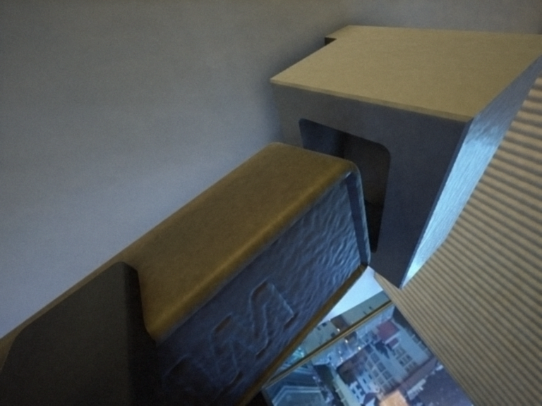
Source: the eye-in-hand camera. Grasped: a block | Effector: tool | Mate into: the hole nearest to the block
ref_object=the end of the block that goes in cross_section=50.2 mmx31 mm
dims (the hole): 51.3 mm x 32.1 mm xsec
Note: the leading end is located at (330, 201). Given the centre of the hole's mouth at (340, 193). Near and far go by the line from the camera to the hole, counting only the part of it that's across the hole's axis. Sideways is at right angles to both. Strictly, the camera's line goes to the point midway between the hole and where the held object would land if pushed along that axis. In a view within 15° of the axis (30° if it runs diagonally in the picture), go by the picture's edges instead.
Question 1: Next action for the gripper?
Twist the block 8 degrees clockwise, as seen from its back end. Then slide it straight in.

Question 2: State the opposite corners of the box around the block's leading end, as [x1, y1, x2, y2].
[284, 141, 373, 258]

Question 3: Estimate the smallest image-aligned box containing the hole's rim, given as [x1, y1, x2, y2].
[297, 116, 392, 255]

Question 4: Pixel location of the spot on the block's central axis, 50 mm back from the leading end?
(214, 308)

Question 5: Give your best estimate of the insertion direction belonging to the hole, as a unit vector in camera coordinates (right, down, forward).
[0.76, -0.60, 0.25]

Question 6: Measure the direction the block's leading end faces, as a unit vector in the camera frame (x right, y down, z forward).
[0.74, -0.61, 0.28]

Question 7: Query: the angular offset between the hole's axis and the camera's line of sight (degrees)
61 degrees

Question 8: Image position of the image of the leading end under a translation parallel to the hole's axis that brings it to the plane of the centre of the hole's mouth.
(340, 193)

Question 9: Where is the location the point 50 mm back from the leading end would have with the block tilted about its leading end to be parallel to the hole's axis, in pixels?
(211, 302)
